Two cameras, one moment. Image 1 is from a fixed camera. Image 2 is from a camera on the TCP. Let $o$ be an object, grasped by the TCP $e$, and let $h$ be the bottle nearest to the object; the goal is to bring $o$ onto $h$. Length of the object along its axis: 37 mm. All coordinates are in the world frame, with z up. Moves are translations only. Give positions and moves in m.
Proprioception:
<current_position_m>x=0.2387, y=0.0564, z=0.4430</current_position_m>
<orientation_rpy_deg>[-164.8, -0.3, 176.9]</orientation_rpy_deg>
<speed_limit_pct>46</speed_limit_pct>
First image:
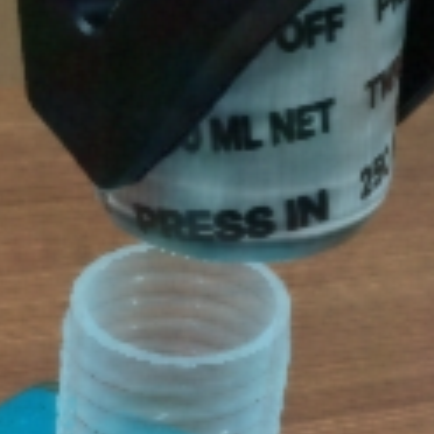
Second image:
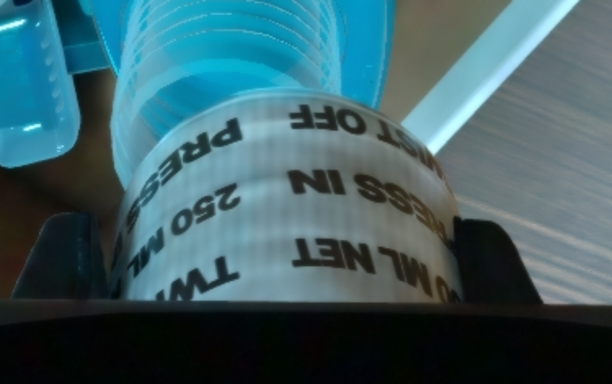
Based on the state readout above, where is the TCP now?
x=0.2387, y=0.0564, z=0.4430
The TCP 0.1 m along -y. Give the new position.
x=0.2387, y=-0.0436, z=0.4430
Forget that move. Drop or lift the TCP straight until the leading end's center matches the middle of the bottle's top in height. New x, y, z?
x=0.2387, y=0.0564, z=0.4325
